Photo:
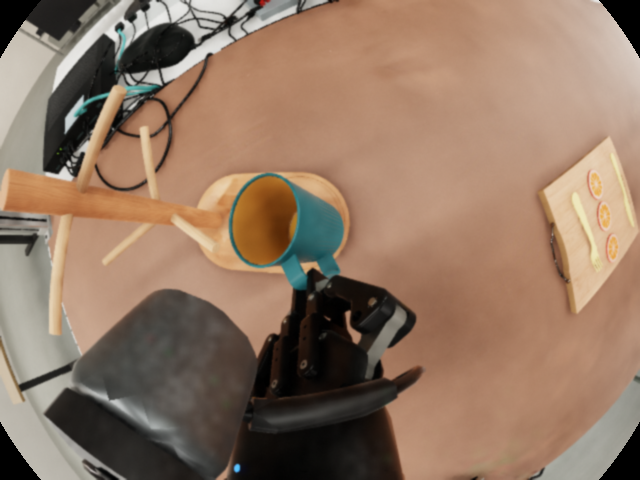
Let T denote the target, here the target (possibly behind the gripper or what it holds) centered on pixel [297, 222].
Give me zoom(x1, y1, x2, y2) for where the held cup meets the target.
zoom(210, 100, 480, 370)
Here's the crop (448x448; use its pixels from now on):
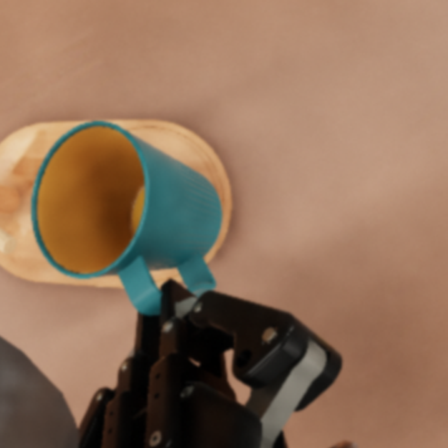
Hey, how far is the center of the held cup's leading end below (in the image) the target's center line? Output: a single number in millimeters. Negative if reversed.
+12
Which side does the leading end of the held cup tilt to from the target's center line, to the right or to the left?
Right
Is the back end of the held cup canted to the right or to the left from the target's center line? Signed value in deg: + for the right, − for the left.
-24
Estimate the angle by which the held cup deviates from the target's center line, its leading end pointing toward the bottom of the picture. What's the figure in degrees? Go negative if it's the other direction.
+4
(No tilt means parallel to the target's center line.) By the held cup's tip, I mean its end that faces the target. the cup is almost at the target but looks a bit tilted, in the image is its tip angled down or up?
its tip is angled down.
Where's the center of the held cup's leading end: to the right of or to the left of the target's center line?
Right
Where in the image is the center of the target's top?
[144, 203]
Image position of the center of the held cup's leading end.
[178, 218]
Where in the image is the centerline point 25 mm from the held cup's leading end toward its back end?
[158, 213]
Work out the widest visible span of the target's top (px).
156 px
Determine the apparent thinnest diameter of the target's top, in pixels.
151 px
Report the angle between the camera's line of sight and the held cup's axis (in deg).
31°
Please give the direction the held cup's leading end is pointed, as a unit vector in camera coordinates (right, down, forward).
[0.49, 0.07, 0.87]
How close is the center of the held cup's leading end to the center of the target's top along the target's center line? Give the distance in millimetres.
Can't tell exactly from nearly end-on: probably 15 to 49 mm. A look from the side would settle it.
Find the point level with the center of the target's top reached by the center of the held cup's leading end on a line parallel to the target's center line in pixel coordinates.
[181, 219]
